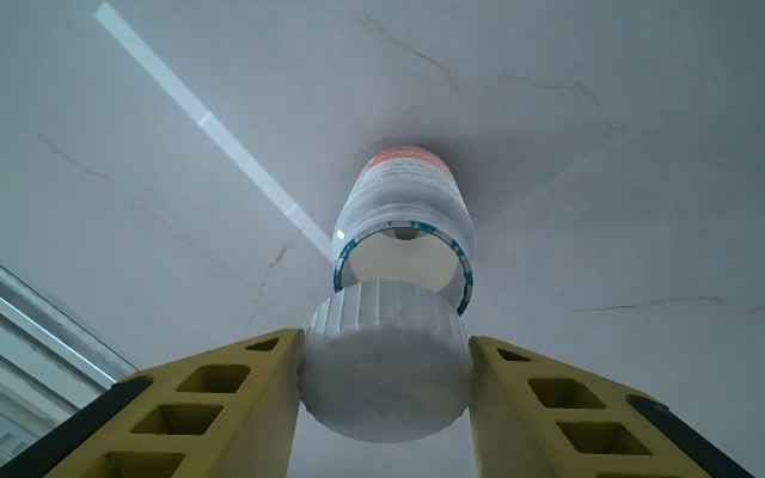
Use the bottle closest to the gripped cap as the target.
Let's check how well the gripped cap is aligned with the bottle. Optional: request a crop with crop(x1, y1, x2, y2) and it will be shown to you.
crop(230, 128, 580, 478)
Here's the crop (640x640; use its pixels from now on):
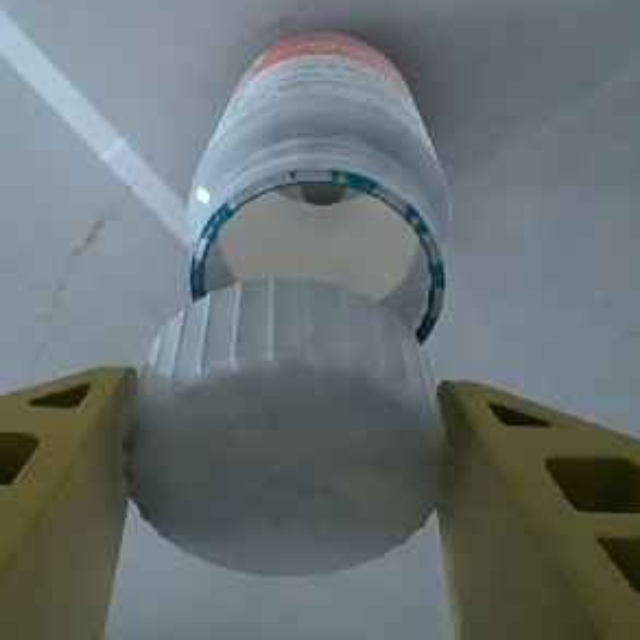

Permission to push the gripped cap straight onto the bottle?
No. Tilt the gripped cap's tail end 4 deg left and 5 deg closer to the camera, pivoting on its leading end. Shift the gripped cap 3.3 mm right and 16.4 mm closer to the camera. Then push it straight on.

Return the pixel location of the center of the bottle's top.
(316, 289)

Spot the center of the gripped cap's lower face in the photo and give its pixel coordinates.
(285, 393)

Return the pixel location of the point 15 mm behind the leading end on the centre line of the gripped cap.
(285, 480)

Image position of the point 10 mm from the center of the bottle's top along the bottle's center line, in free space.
(314, 331)

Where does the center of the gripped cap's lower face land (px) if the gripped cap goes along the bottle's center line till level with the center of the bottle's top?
(286, 382)
